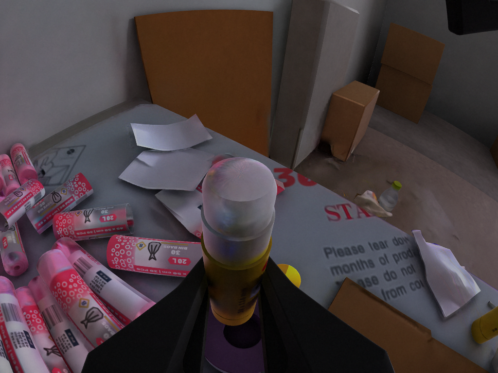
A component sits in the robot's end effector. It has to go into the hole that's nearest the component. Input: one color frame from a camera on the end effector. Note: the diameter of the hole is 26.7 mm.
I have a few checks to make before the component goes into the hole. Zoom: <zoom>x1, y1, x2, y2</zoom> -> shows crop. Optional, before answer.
<zoom>140, 180, 330, 370</zoom>
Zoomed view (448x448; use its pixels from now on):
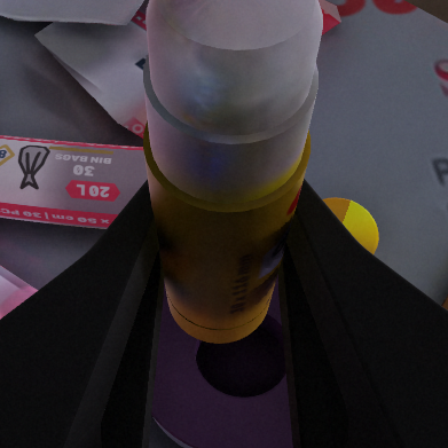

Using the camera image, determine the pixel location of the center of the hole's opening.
[243, 351]

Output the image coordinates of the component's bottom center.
[218, 296]

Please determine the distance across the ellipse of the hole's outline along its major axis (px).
96 px

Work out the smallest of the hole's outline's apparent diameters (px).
89 px

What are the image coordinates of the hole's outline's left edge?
[195, 343]

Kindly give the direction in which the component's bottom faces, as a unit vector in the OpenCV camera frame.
[-0.07, 0.74, 0.67]

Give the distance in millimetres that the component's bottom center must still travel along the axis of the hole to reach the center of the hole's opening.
Unclear from nearly end-on: roughly 12 to 30 mm. A side view would settle it.

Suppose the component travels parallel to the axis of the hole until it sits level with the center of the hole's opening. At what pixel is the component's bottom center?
[216, 324]

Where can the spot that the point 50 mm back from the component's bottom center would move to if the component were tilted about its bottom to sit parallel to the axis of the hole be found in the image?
[227, 201]

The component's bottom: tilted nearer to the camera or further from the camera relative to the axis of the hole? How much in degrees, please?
Nearer, 1 degree

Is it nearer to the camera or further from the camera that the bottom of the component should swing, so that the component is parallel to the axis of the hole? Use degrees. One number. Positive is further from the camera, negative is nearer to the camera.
1

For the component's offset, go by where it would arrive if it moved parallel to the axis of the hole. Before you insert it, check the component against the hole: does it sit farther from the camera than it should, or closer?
Farther

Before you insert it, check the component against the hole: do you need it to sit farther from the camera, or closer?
Closer
